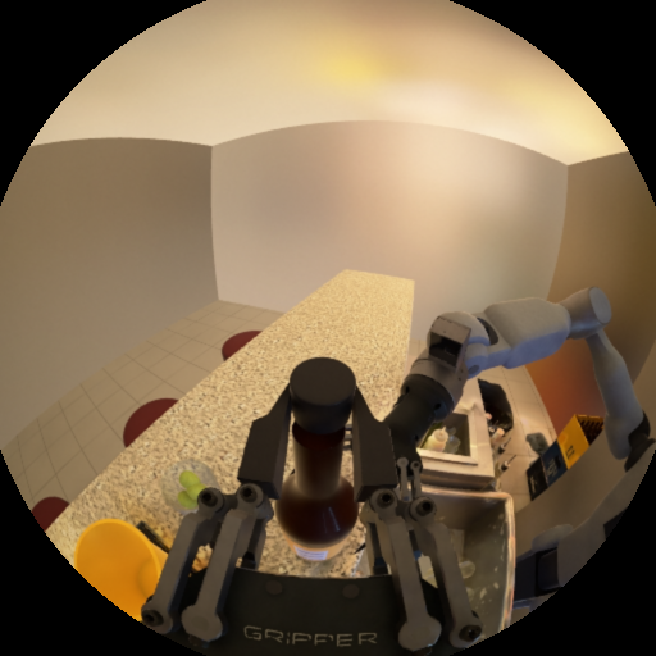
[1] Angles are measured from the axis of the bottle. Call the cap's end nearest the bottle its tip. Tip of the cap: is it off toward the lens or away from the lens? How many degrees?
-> Away from the lens, 7°
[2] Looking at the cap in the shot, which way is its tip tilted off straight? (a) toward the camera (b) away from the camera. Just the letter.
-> b
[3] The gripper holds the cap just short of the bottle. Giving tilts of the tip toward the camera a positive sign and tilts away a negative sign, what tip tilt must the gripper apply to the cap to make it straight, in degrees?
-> +7°
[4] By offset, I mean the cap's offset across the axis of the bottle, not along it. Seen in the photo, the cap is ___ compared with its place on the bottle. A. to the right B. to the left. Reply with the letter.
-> A
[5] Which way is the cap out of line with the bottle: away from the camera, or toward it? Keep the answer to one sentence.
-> It is out of line away from the camera.
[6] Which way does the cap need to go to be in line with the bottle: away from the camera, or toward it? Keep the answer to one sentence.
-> It needs to go toward the camera.
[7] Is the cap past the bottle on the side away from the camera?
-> Yes
